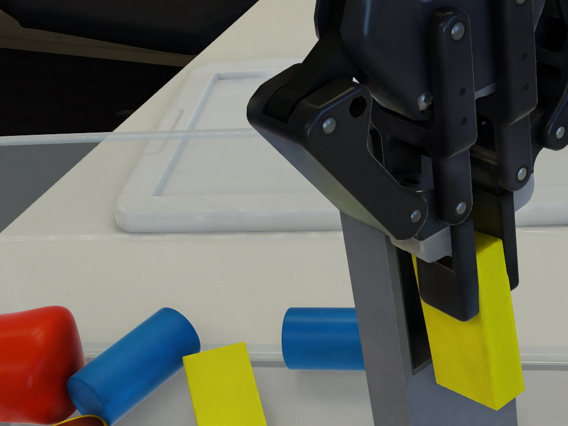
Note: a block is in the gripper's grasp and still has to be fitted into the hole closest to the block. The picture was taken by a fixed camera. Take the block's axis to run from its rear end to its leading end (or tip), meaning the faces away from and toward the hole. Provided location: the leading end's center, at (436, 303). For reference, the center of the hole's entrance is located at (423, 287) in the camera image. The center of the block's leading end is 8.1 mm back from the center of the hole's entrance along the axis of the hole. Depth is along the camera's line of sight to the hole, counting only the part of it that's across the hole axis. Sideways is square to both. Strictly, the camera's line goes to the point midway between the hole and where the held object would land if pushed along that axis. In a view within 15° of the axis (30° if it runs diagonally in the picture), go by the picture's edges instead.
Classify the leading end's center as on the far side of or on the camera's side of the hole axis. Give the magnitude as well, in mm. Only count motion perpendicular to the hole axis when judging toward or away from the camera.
0 mm
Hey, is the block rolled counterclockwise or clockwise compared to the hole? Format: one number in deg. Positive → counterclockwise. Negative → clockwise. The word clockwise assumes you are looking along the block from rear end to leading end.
-2
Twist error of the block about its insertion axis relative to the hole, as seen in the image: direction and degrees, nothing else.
clockwise 2°
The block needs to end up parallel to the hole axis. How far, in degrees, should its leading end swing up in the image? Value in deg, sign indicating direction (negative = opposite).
5
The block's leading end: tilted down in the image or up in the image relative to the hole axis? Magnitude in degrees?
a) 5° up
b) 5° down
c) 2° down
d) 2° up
b
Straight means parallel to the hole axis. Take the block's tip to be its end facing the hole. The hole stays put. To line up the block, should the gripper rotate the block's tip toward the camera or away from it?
Rotate the tip 6° toward the camera.
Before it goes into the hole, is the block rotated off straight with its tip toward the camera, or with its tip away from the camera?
It's rotated with its tip away from the camera.
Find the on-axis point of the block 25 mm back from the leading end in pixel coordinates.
(490, 324)
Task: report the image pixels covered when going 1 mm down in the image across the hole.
2.9
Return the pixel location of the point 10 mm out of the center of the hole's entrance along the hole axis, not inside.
(444, 298)
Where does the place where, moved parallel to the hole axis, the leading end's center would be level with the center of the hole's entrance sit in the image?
(420, 294)
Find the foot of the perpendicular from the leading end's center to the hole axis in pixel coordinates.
(440, 296)
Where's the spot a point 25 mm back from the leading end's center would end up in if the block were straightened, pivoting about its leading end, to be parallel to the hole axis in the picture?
(491, 333)
